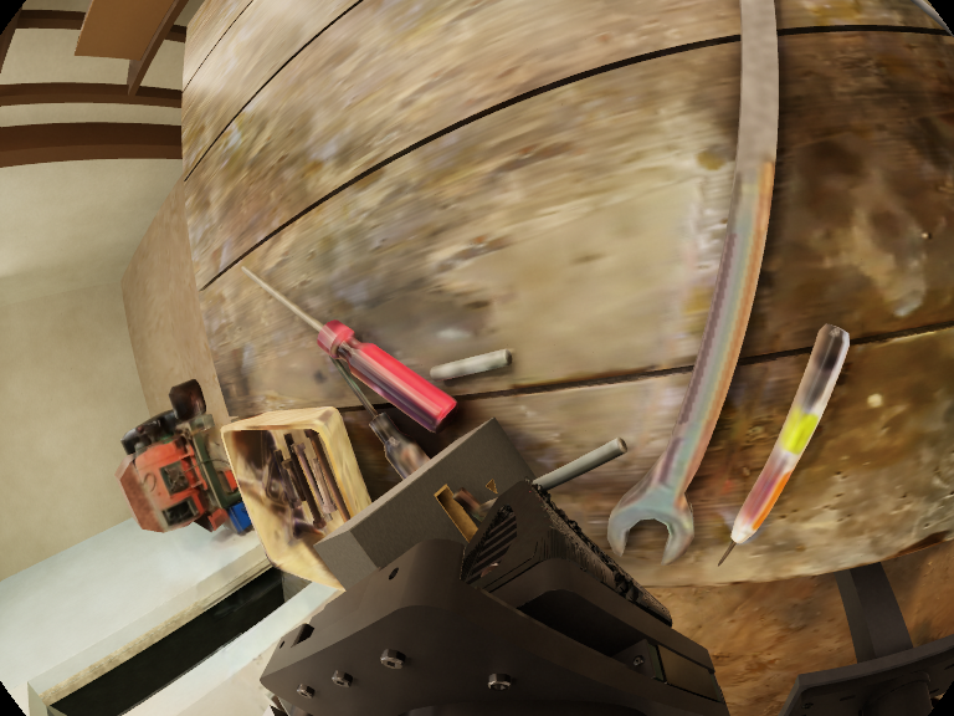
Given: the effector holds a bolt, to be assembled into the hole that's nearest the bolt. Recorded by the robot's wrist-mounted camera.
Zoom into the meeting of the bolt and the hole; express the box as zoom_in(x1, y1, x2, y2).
zoom_in(400, 330, 690, 620)
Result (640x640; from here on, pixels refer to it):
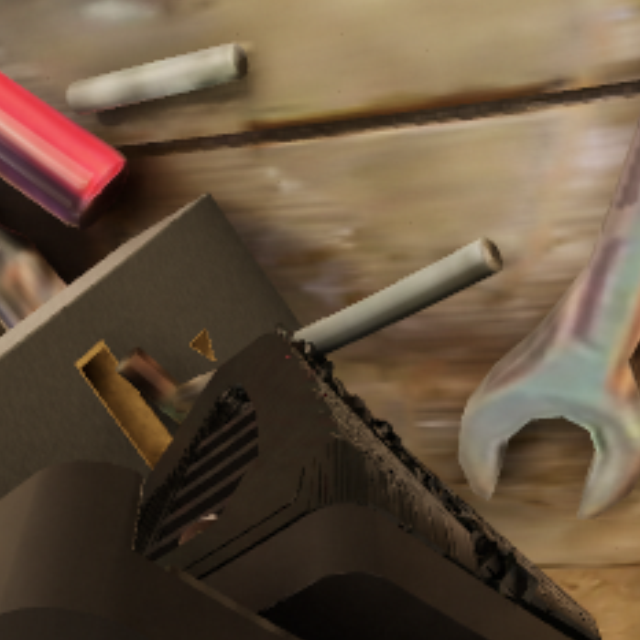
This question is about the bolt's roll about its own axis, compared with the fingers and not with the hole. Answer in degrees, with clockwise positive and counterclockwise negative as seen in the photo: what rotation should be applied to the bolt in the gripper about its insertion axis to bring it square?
-4°
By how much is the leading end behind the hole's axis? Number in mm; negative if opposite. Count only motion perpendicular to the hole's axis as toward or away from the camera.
7
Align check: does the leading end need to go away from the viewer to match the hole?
No
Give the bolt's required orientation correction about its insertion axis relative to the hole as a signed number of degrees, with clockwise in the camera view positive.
15°
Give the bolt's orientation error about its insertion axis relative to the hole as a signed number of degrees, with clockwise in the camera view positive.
-15°
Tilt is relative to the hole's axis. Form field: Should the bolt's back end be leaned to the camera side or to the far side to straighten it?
The back end should be leaned 7° to the far side.
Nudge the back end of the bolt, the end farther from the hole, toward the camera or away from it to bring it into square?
Away from it
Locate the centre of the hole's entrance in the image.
(135, 417)
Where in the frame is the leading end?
(167, 405)
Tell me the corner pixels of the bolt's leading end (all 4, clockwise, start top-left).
(123, 354), (219, 435), (210, 454), (112, 372)
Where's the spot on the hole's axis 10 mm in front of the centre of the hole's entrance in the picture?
(170, 403)
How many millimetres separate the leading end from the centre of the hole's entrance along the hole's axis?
2 mm
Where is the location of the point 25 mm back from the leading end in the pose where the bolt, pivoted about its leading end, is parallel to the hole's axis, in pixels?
(258, 367)
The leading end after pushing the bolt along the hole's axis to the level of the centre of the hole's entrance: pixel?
(159, 409)
